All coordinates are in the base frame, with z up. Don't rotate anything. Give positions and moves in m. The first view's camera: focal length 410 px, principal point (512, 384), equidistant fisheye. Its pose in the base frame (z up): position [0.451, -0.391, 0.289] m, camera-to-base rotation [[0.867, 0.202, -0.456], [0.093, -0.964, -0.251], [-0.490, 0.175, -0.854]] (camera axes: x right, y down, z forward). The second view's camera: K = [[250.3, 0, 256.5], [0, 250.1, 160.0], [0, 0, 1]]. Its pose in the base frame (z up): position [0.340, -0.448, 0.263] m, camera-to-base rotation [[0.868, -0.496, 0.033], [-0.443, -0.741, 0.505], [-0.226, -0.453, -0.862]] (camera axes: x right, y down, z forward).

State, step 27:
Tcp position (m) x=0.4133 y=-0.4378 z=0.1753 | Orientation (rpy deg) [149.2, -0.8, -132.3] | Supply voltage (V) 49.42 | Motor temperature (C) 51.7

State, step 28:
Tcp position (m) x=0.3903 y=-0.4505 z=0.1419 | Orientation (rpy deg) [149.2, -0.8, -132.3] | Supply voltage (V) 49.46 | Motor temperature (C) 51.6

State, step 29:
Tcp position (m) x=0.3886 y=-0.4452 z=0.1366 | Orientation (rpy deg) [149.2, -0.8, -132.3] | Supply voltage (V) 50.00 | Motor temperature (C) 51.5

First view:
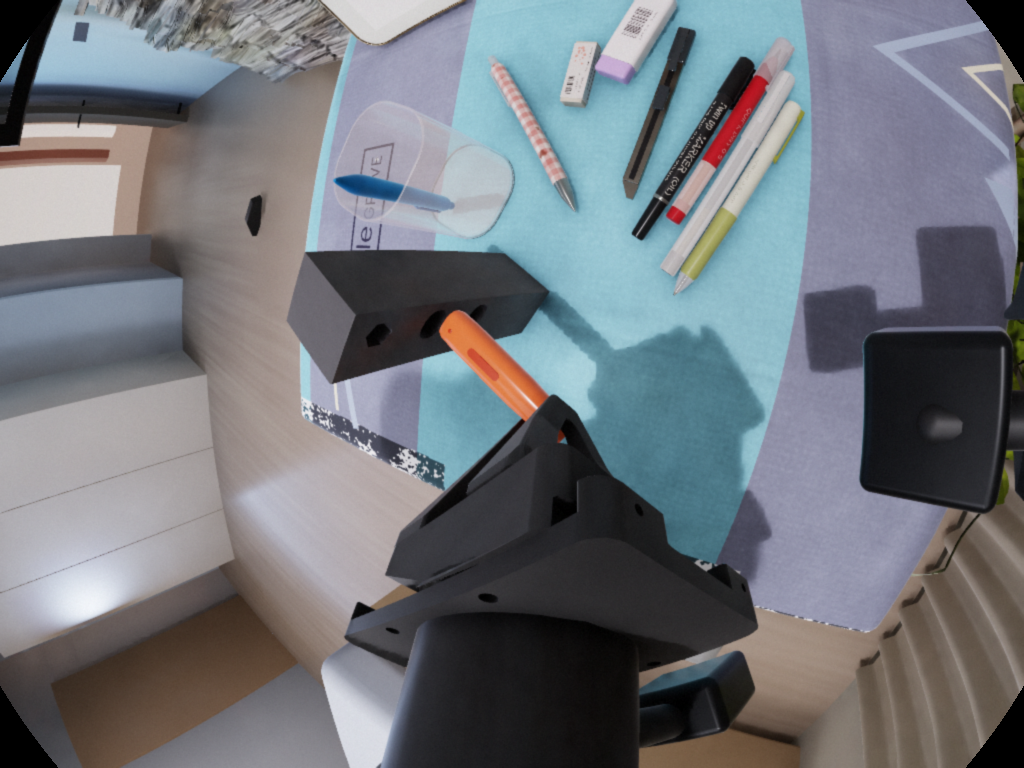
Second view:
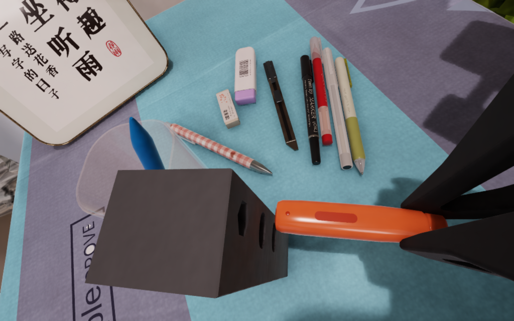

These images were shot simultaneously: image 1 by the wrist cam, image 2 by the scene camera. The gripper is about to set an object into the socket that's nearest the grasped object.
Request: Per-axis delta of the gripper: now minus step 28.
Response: x=-0.0017 y=0.0053 z=-0.0053
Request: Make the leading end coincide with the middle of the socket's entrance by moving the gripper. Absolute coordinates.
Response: x=0.3797 y=-0.4481 z=0.1367
